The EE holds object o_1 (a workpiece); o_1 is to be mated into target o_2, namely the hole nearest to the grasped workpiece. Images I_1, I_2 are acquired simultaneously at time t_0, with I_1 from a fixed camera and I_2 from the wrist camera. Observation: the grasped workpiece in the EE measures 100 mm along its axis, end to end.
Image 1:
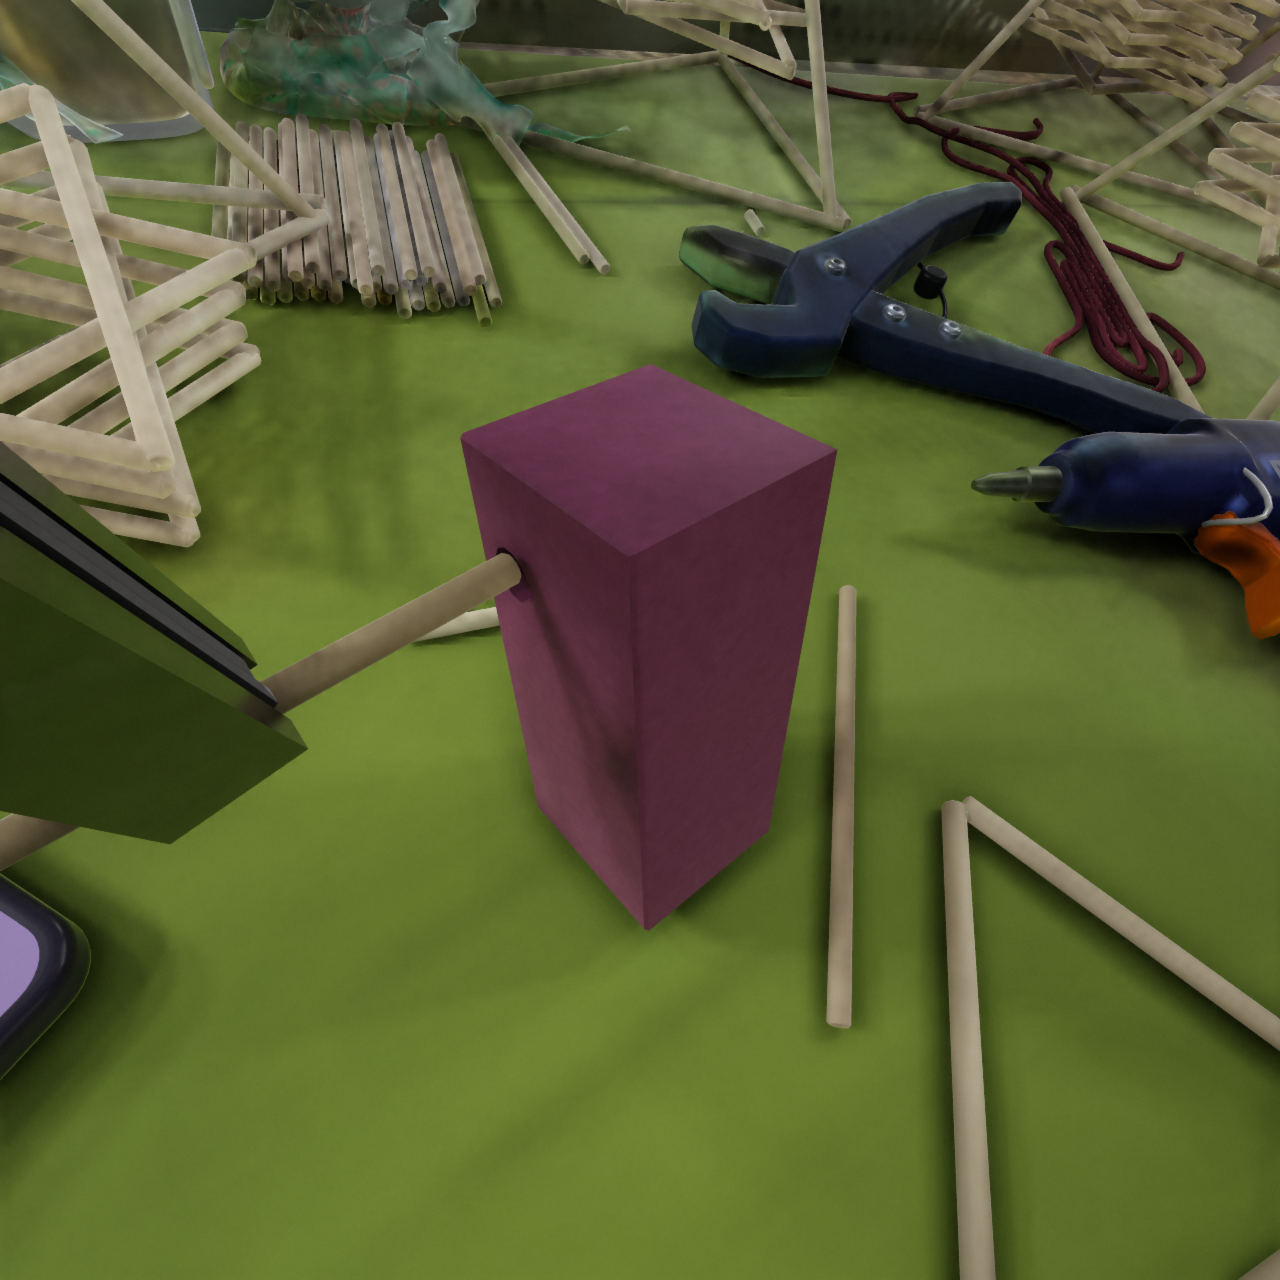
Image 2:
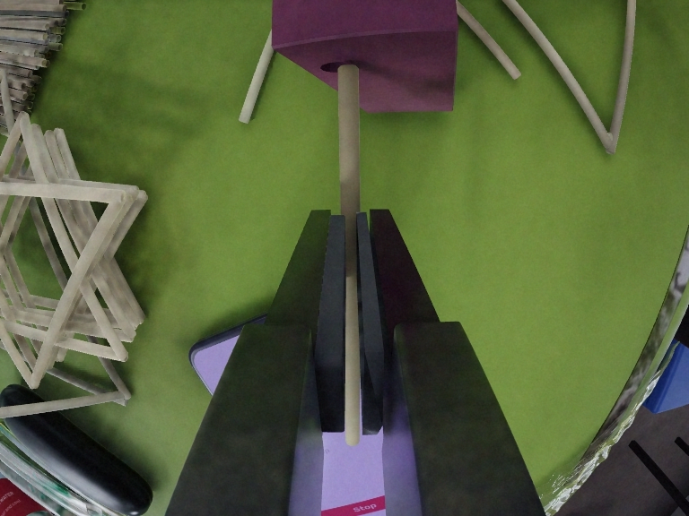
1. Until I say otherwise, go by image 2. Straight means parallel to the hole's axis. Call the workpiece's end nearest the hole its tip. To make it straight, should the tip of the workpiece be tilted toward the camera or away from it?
The tip should be tilted 5° away from the camera.
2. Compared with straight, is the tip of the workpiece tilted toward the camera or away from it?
The tip is tilted 5° toward the camera.
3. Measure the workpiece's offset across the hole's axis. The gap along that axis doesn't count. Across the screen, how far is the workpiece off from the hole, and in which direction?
1.9 mm to the right
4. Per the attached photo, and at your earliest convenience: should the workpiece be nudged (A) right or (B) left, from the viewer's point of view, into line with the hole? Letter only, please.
B
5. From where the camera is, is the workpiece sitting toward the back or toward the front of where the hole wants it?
front
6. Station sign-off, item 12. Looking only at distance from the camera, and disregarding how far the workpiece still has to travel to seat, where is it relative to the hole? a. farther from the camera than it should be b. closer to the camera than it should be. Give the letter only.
b
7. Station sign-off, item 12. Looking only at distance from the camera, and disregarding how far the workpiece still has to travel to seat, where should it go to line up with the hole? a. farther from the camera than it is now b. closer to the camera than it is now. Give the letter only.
a
